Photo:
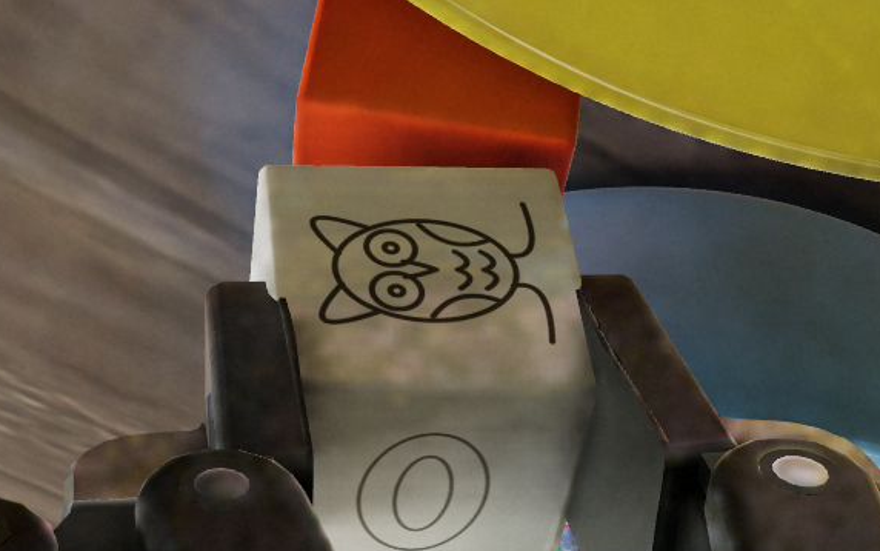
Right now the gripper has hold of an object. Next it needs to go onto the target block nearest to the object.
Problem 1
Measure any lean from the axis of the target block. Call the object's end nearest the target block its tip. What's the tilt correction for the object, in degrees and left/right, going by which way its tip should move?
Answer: 12.3° right
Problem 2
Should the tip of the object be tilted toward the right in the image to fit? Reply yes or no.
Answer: yes
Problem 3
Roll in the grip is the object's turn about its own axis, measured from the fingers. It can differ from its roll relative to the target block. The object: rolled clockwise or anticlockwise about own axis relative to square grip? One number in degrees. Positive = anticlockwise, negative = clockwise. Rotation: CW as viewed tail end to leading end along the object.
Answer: -0.5
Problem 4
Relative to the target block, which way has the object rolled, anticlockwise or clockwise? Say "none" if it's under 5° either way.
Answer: none
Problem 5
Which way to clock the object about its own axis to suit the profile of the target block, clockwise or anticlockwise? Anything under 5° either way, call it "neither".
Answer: neither
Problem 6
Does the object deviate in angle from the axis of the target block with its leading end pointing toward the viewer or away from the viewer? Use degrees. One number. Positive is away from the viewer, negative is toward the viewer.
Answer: 7.5
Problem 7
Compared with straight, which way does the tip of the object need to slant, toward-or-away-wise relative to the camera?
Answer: Toward the camera
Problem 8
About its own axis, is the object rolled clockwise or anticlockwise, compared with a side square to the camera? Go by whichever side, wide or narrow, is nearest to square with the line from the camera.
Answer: Clockwise
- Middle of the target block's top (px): (420, 213)
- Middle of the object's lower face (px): (391, 268)
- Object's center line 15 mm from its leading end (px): (406, 376)
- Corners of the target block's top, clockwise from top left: (294, 101), (579, 143), (534, 313), (283, 274)
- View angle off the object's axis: 45.8°
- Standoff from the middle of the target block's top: 8.0 mm
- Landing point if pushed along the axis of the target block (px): (400, 210)
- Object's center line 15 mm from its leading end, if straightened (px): (371, 385)
